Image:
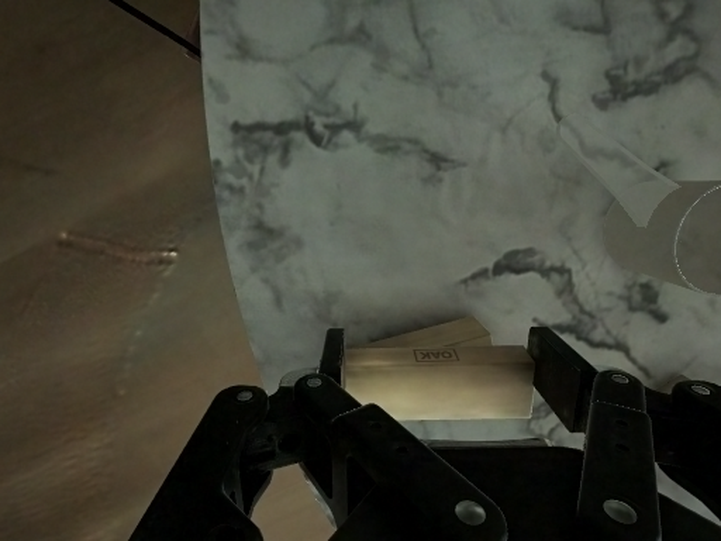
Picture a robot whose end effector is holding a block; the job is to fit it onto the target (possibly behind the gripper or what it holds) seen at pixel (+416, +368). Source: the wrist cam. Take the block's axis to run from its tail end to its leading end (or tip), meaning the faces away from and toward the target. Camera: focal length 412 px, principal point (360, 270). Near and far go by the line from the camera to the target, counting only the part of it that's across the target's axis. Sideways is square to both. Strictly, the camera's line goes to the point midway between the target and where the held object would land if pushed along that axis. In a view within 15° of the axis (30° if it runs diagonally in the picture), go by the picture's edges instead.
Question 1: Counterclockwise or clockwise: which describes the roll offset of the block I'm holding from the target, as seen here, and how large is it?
Clockwise, 13°.
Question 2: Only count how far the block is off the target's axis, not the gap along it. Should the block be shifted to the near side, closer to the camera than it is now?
No
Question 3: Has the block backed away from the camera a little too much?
No
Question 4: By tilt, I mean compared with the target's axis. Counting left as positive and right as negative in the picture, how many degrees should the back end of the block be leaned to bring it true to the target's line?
-5°
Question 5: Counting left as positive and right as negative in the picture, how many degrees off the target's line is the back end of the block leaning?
5°
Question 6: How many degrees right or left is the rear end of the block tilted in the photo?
5° left.
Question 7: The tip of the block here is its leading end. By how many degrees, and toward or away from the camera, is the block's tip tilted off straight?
3 degrees, toward the camera.
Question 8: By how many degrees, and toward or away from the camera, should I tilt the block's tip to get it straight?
3 degrees, away from the camera.
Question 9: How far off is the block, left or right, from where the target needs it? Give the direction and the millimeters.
5.4 mm right
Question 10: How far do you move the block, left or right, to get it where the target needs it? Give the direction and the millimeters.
5.4 mm left
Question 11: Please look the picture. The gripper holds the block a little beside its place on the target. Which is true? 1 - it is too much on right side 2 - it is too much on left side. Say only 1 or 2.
1
